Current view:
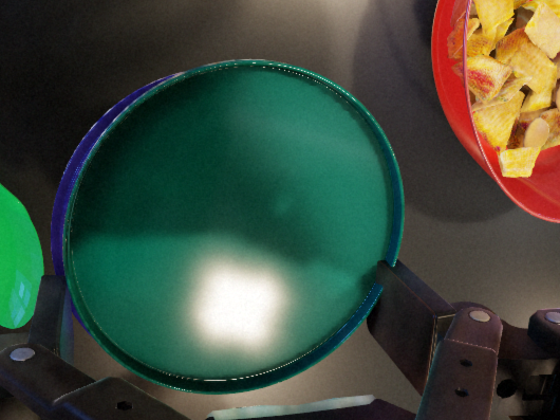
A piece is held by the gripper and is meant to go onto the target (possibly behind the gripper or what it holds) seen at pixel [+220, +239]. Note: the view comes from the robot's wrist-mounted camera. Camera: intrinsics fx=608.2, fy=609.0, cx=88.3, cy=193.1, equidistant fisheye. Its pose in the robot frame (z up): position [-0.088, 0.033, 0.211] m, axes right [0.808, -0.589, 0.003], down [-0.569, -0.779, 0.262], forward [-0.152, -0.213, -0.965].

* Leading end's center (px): (238, 234)
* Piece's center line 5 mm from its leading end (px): (243, 240)
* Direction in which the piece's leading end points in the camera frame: [0.01, -0.28, 0.96]
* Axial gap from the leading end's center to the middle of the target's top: 3.8 mm
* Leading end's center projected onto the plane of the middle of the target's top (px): (235, 229)
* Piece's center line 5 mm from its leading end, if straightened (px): (243, 240)

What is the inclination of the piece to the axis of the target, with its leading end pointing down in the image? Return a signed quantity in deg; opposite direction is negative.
-1.0

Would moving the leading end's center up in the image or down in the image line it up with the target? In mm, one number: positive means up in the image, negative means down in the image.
-2.8

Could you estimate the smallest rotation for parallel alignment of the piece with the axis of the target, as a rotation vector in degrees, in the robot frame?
[0, 1, 0]

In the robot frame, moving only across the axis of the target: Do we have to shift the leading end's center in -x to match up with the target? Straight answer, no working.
Yes

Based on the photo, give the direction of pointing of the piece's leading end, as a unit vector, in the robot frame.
[0.02, 0.01, -1.00]

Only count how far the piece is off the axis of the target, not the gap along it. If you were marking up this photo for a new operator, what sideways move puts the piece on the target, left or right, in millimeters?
Left, 4.0 mm

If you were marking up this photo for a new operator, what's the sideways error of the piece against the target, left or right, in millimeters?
Right, 4.0 mm
